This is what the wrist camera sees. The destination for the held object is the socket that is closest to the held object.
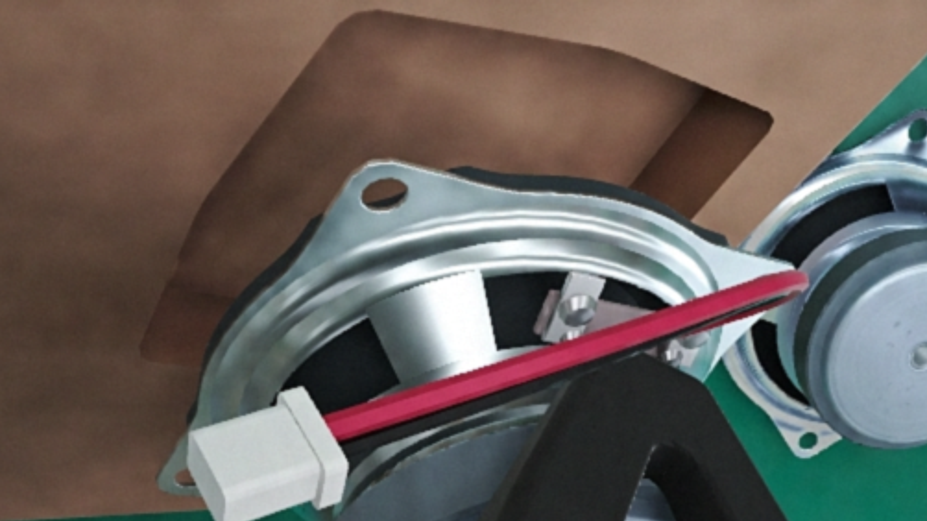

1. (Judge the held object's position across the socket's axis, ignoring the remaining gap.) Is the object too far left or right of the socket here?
left
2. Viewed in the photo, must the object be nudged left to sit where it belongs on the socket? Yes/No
No
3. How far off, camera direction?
0.9 mm too far from the camera.
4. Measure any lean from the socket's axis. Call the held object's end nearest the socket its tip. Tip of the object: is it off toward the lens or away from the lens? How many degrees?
Away from the lens, 6°
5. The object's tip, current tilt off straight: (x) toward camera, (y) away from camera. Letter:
y
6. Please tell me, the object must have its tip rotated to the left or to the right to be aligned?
To the left.
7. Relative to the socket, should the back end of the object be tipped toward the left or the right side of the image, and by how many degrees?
Toward the right side, 2 degrees
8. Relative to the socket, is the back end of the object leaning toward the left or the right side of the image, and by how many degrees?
Toward the left side, 2 degrees
